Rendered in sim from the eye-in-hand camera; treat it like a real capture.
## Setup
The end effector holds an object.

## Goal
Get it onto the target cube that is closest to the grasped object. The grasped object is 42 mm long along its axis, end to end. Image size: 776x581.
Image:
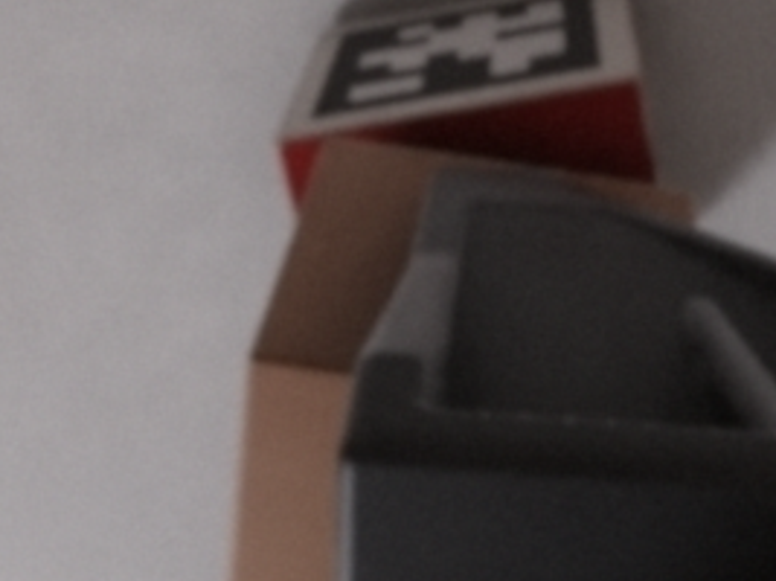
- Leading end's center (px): [486, 318]
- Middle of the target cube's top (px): [491, 276]
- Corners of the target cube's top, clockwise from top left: [268, 139], [643, 71], [704, 408], [352, 462]
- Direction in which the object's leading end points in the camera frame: [0.08, -0.39, 0.92]
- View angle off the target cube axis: 26°
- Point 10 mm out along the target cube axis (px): [488, 319]
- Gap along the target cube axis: 3 mm
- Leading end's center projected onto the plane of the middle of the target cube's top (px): [487, 307]
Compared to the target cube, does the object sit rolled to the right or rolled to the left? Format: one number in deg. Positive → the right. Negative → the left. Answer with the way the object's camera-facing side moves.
20
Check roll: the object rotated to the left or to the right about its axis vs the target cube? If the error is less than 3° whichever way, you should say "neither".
Right
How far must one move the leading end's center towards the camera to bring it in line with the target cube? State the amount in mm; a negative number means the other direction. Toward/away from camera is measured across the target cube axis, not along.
4
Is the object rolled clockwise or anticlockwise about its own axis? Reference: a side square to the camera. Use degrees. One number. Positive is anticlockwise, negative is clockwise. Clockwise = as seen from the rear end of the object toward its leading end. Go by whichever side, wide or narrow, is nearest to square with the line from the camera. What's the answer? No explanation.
-3
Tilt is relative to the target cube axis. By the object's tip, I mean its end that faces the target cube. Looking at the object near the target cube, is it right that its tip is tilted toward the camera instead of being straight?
Yes
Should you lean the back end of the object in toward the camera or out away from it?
toward
